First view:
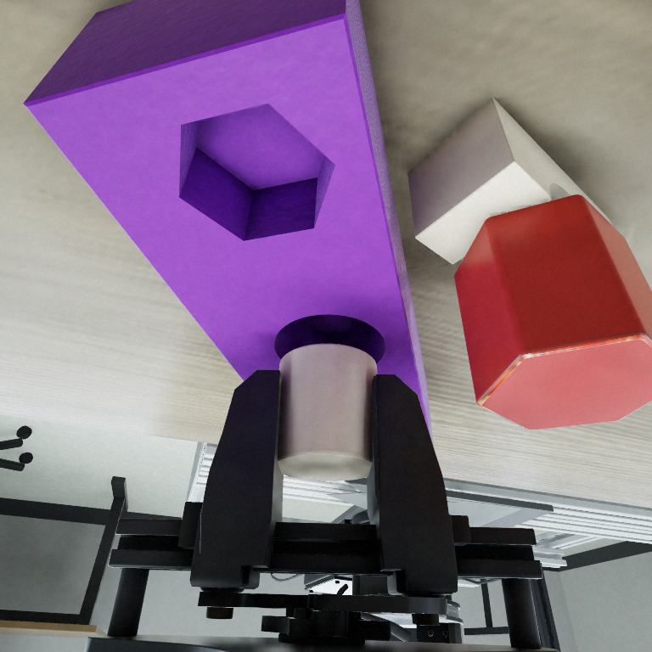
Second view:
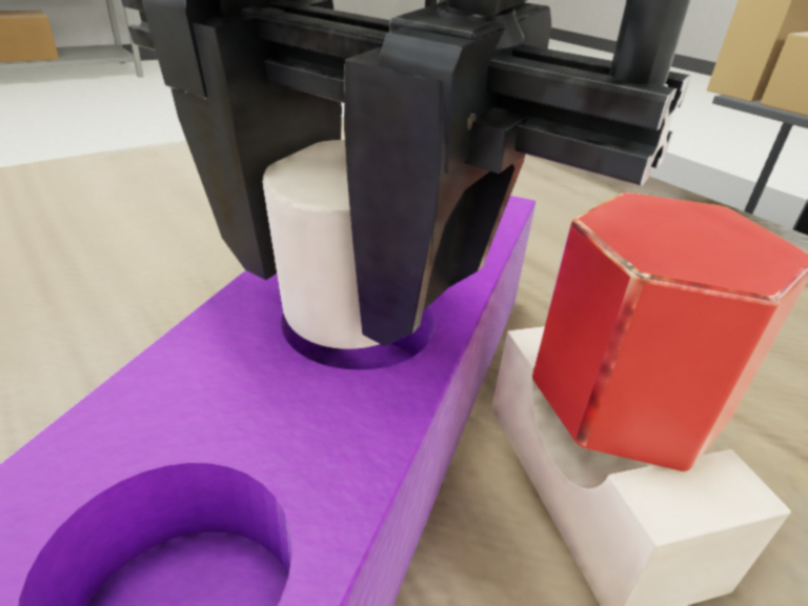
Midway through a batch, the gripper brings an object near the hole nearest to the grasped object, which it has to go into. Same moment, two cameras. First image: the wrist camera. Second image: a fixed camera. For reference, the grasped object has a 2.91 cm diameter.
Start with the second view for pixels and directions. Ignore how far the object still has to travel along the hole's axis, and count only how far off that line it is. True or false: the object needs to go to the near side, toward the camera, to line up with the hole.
False
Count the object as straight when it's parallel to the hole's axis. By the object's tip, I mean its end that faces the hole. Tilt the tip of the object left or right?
Left
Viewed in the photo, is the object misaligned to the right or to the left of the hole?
Left
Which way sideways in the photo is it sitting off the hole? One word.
left
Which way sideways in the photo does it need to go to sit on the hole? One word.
right
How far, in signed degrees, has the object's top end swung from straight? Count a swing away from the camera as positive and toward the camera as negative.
-5°
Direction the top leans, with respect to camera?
Toward the camera.
